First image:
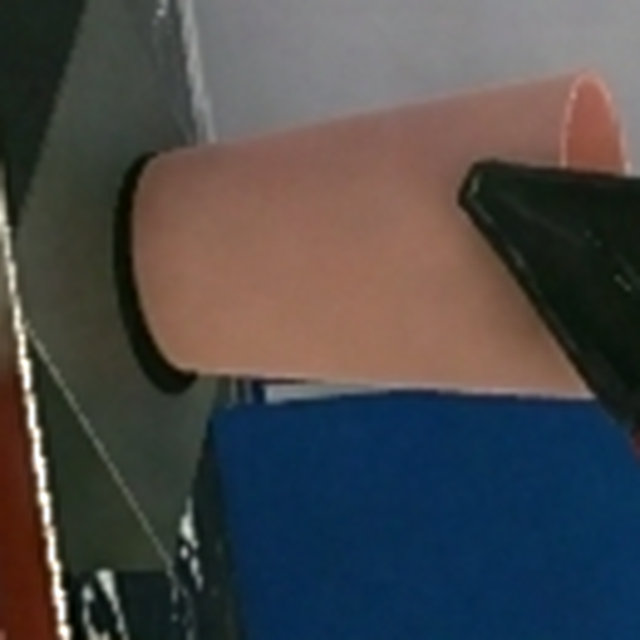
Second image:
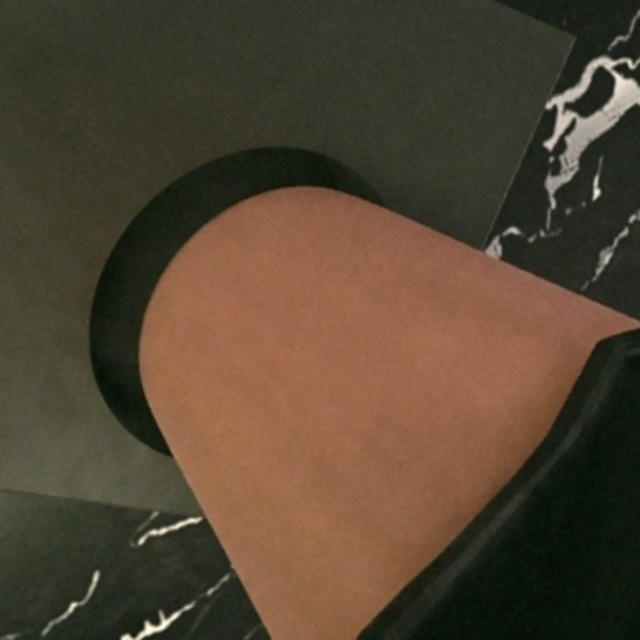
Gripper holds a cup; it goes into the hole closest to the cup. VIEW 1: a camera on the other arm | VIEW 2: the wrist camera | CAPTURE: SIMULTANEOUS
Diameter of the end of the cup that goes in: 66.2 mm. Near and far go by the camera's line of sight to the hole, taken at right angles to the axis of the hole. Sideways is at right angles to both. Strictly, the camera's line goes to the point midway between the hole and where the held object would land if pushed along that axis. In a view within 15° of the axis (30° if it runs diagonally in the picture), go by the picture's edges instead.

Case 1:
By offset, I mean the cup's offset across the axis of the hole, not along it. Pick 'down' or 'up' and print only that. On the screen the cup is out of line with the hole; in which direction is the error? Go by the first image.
up
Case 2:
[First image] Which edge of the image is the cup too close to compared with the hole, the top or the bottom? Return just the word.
top
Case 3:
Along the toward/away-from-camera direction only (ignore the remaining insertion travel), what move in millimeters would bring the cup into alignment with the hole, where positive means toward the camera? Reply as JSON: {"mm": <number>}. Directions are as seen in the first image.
{"mm": 6}
